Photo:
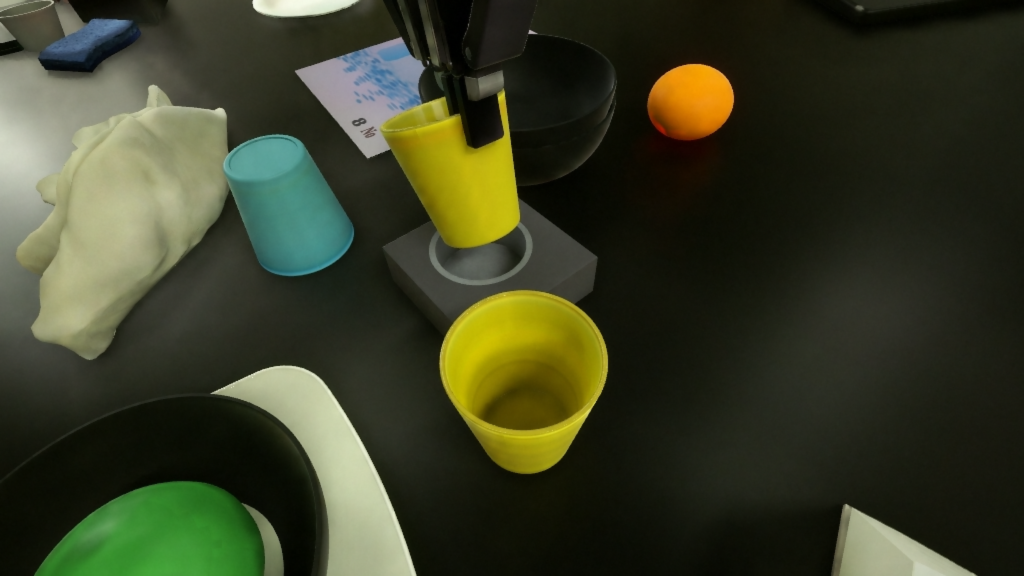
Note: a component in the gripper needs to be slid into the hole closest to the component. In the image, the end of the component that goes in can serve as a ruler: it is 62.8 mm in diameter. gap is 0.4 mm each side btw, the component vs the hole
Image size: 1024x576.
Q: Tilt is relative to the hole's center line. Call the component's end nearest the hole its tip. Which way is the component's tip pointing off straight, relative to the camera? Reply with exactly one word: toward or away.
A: toward
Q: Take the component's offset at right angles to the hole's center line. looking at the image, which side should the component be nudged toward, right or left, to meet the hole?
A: left
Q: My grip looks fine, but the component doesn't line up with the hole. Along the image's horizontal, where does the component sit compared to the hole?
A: To the right of it.
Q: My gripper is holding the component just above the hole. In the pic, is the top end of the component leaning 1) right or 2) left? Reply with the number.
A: 2
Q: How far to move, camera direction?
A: 4.9 mm toward the camera.
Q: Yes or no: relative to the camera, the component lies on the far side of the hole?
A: Yes
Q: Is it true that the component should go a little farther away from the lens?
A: No
